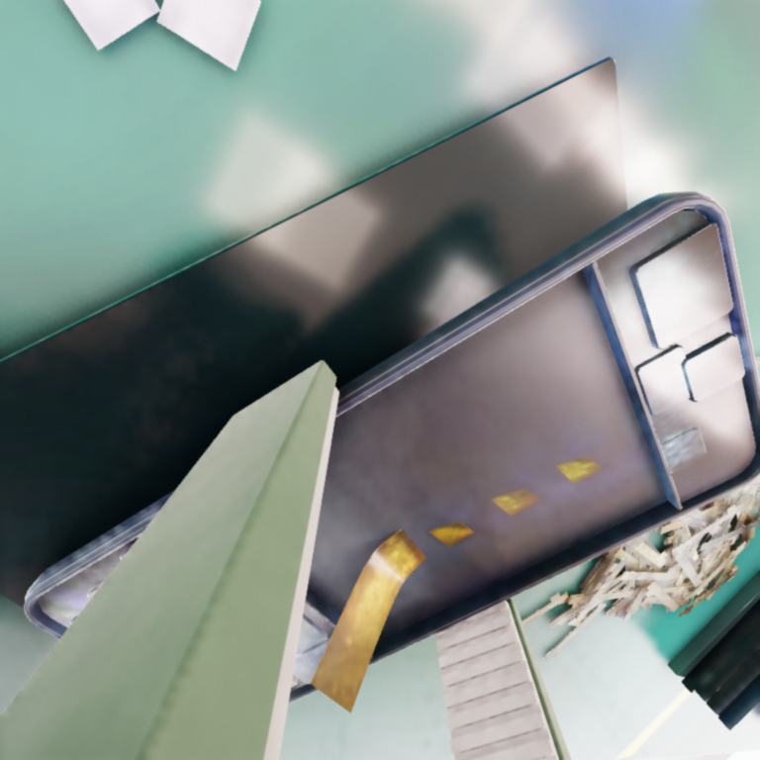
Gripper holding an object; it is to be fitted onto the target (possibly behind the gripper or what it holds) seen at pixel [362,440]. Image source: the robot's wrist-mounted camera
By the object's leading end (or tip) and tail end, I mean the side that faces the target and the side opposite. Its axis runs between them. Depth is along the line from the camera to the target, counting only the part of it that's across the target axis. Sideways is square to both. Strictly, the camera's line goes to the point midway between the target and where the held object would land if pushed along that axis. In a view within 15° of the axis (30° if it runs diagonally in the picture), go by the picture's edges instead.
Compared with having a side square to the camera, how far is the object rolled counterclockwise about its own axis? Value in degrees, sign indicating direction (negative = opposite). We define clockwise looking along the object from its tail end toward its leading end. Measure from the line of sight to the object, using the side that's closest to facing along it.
24
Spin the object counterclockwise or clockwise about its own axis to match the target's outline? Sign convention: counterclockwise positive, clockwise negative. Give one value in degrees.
-8
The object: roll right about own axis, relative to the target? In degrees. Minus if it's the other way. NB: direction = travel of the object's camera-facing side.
-8
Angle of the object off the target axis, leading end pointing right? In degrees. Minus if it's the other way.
12
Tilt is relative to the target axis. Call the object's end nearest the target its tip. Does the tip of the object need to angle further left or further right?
Further left
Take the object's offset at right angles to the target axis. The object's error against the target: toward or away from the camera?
Away
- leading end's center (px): (394, 516)
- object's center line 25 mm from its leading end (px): (410, 612)
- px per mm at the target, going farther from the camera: 2.9
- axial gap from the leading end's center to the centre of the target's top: 22 mm
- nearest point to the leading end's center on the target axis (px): (385, 487)
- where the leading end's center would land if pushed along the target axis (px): (370, 466)
